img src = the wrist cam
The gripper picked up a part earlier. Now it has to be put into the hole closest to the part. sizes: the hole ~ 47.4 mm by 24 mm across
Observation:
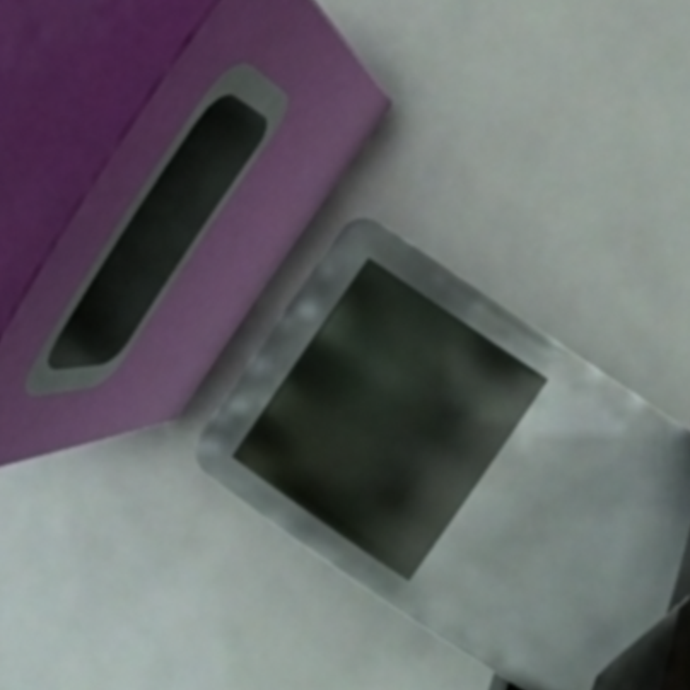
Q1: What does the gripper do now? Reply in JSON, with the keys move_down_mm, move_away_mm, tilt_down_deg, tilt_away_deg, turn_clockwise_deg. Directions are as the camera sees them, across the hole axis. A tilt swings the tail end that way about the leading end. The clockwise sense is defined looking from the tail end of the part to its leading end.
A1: {"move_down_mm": -0.4, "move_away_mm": 0.3, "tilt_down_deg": 2, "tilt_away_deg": -1, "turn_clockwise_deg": -7}
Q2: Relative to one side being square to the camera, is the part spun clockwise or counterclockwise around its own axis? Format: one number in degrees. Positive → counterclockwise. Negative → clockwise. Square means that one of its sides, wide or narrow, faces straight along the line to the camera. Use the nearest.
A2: 4
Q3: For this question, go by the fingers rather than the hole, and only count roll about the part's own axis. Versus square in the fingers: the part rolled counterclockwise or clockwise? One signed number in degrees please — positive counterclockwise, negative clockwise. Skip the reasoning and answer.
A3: -20
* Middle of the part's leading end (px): (277, 335)
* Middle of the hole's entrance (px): (159, 239)
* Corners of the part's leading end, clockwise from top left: (350, 207), (365, 229), (215, 446), (181, 453)
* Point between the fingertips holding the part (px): (664, 547)
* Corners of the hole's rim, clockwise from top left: (220, 86), (274, 122), (114, 363), (37, 371)
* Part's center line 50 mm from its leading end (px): (573, 538)
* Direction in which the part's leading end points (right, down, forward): [-0.83, -0.56, 0.09]
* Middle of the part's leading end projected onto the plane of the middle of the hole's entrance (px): (157, 240)
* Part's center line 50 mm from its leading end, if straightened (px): (569, 546)
